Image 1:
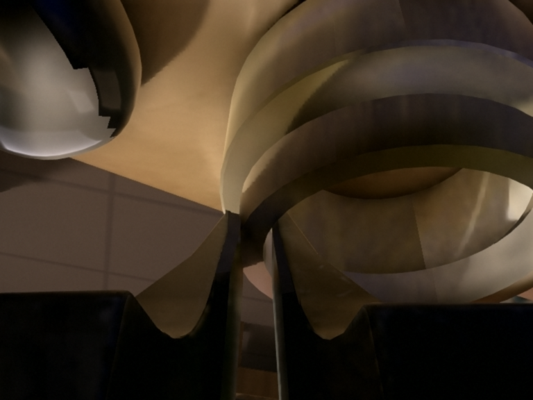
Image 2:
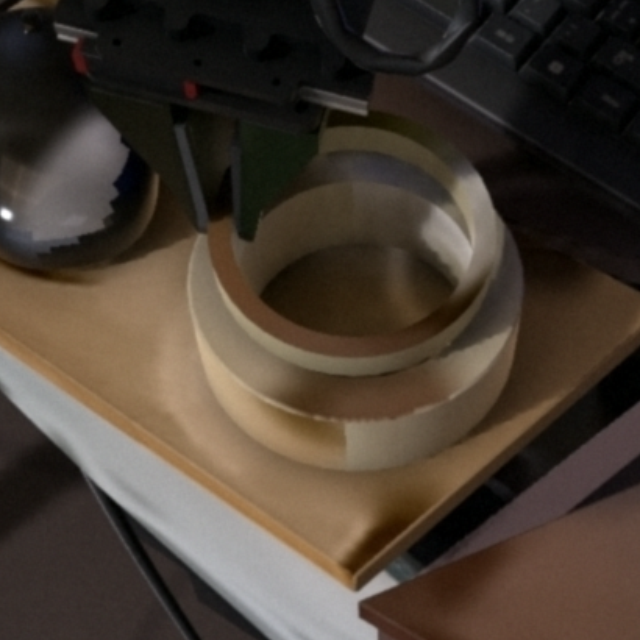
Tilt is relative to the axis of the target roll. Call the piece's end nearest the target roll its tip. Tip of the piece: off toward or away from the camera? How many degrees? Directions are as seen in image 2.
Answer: Away, 7.1°

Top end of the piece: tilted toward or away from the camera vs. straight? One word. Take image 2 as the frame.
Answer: toward

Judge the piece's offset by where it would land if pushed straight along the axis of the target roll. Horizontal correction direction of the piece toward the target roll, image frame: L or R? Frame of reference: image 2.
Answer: R

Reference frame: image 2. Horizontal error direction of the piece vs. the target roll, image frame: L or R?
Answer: L

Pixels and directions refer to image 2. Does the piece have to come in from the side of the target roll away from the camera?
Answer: Yes

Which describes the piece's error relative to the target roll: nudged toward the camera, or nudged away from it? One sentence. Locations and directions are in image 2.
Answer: It's nudged away from the camera.

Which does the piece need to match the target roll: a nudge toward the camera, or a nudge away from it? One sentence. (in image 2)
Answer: It needs a nudge toward the camera.
